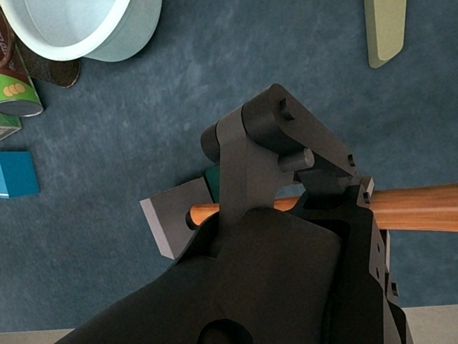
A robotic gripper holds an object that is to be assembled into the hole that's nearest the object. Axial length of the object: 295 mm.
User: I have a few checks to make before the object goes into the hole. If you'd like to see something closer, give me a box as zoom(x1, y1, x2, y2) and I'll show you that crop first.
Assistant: zoom(160, 170, 260, 270)
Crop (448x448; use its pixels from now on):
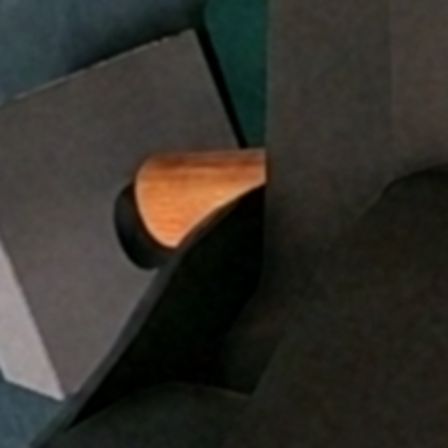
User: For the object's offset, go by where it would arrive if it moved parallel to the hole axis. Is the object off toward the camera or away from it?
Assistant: toward
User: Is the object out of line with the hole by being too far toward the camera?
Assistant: Yes
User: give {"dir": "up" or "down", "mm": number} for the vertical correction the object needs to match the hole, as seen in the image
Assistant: {"dir": "down", "mm": 7.7}
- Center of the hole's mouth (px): (145, 225)
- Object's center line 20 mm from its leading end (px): (201, 198)
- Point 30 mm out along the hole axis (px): (195, 224)
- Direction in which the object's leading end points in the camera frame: [-0.67, 0.20, 0.71]
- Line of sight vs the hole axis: 30°
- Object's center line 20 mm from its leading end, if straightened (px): (200, 197)
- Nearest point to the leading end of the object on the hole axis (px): (176, 224)
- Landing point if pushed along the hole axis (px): (134, 201)
